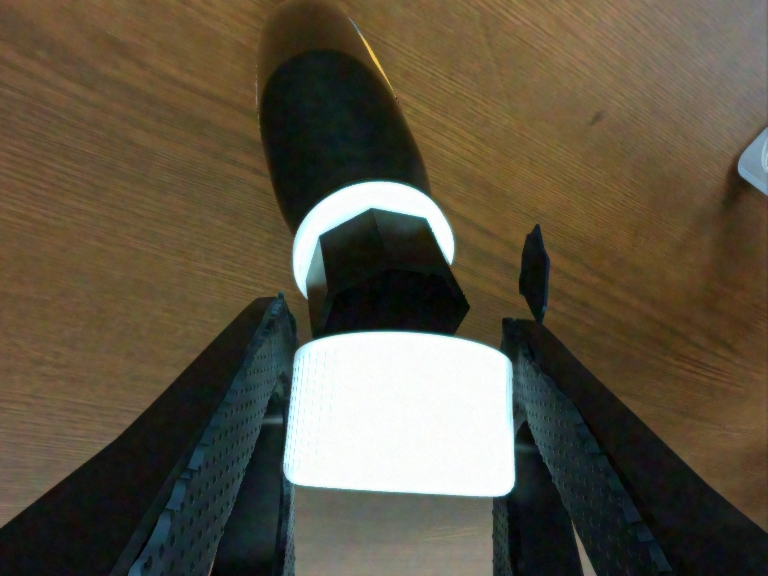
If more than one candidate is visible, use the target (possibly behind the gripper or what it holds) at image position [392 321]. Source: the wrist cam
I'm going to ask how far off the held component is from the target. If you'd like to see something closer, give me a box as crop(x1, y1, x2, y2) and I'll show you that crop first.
crop(200, 150, 560, 510)
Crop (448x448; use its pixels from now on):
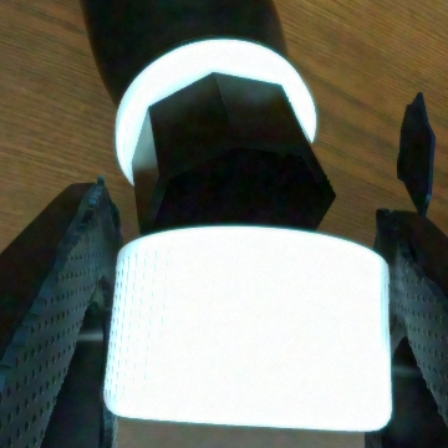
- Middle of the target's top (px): (239, 213)
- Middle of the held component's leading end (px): (251, 267)
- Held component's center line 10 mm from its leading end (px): (247, 357)
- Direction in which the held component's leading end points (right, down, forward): [0.05, -0.92, 0.40]
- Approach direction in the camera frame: [-0.19, -0.66, 0.72]
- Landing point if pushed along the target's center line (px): (236, 214)
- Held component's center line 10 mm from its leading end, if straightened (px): (272, 342)
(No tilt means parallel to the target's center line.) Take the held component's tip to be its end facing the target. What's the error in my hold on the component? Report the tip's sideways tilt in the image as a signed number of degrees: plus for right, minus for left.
18°
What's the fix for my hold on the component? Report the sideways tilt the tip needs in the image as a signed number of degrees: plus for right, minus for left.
-18°
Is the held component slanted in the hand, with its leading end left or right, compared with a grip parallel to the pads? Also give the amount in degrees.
2 degrees right
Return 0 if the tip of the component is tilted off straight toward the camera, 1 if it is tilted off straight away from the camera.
0
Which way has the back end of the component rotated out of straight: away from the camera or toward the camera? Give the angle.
Away from the camera, 22°
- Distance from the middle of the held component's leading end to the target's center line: 0.4 mm
